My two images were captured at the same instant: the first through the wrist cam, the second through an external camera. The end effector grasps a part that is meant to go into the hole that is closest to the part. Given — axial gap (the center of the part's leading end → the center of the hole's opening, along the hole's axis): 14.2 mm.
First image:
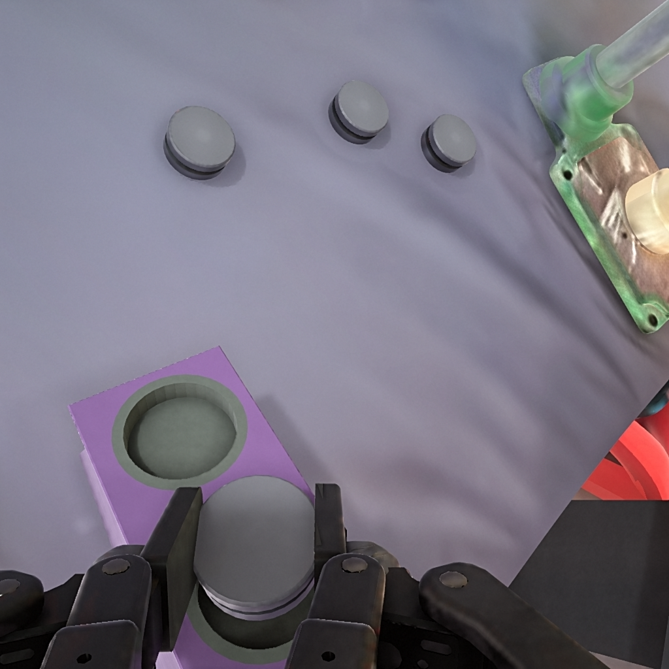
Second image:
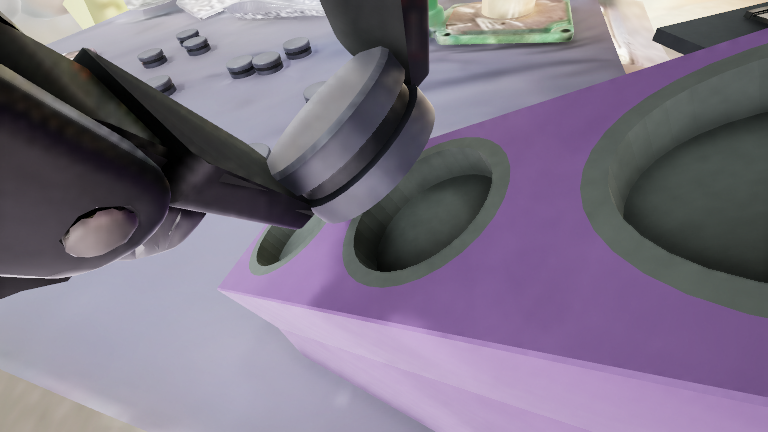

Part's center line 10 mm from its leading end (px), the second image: (341, 130)

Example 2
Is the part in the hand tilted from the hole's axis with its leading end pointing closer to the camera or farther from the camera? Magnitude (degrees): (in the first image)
1° farther

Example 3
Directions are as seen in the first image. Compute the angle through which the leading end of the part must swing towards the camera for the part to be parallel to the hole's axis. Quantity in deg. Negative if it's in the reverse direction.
1
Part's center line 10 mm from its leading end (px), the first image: (257, 543)
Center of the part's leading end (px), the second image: (374, 161)
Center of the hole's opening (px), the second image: (415, 203)
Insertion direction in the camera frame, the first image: [-0.12, 0.63, 0.77]
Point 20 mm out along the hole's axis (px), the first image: (263, 554)

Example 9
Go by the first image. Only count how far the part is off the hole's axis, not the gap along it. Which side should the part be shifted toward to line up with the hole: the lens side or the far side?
the lens side

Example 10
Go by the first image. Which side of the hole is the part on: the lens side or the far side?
the far side

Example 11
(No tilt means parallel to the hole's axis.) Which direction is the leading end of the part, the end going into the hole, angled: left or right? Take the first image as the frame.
right
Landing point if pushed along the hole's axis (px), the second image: (410, 204)
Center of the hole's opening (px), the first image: (261, 578)
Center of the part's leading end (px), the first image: (260, 556)
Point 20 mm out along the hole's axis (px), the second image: (362, 140)
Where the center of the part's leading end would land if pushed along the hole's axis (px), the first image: (259, 572)
